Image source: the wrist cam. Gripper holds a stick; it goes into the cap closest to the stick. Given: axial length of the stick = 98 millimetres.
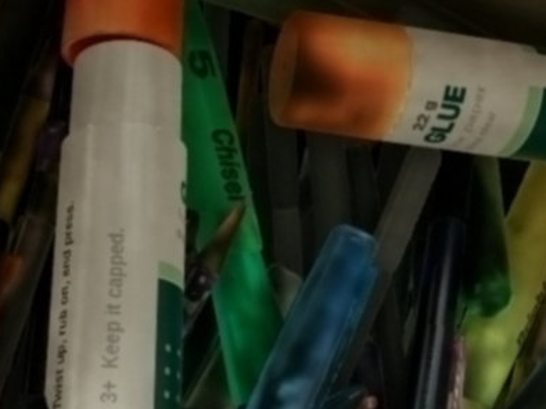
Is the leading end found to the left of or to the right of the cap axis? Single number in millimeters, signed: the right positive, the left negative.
2
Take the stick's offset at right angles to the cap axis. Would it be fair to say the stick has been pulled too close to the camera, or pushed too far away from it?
pulled
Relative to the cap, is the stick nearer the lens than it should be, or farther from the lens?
Nearer
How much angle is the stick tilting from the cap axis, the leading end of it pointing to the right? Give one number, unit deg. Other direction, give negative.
-1.4
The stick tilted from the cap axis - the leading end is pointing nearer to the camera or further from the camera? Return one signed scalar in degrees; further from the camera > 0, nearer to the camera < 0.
6.6
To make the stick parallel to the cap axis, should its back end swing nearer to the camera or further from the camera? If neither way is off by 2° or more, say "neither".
further
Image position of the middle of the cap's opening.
(120, 58)
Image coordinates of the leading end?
(128, 69)
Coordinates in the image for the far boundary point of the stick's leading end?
(126, 96)
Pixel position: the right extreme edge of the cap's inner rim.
(175, 63)
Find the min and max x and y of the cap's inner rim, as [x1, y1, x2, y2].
[66, 33, 175, 80]
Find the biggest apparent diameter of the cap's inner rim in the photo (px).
109 px
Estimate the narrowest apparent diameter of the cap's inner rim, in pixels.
45 px
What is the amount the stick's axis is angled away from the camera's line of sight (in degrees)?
59.9°
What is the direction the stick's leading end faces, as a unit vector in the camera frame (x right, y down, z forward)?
[0.03, -0.95, 0.30]
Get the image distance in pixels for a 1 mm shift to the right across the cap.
4.5
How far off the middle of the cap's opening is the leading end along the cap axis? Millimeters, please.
4 mm
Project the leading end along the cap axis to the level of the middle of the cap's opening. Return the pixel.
(129, 54)
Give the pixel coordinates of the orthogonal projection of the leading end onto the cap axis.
(119, 73)
